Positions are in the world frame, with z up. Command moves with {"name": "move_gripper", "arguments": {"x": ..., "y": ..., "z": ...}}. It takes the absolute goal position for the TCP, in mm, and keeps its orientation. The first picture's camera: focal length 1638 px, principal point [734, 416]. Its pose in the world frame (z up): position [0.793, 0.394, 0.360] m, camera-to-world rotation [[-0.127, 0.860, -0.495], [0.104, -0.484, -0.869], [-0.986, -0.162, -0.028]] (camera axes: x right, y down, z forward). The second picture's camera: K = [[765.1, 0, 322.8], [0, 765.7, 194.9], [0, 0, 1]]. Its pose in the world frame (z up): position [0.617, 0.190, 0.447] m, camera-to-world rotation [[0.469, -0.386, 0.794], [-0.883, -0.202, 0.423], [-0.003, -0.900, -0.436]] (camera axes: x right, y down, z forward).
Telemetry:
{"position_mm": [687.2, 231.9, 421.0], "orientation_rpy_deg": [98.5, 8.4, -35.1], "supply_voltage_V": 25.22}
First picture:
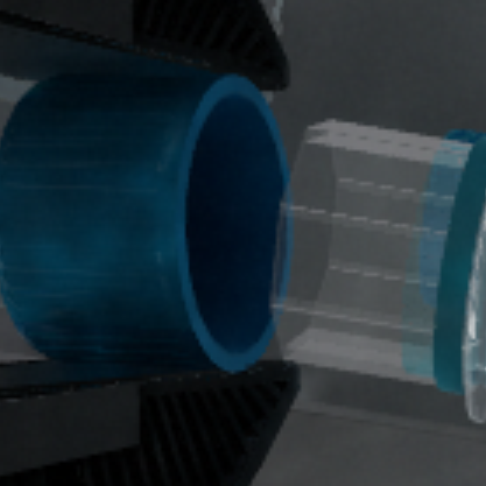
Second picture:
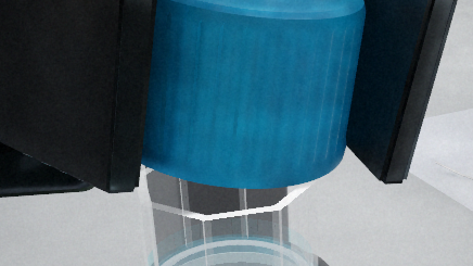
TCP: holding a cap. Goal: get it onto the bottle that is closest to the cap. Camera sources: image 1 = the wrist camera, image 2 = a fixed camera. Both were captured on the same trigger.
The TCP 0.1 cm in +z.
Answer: {"name": "move_gripper", "arguments": {"x": 687.2, "y": 231.9, "z": 422.0}}
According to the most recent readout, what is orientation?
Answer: [98.5, 8.4, -35.1]
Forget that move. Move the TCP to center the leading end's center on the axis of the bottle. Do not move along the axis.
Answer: {"name": "move_gripper", "arguments": {"x": 689.1, "y": 234.3, "z": 421.0}}
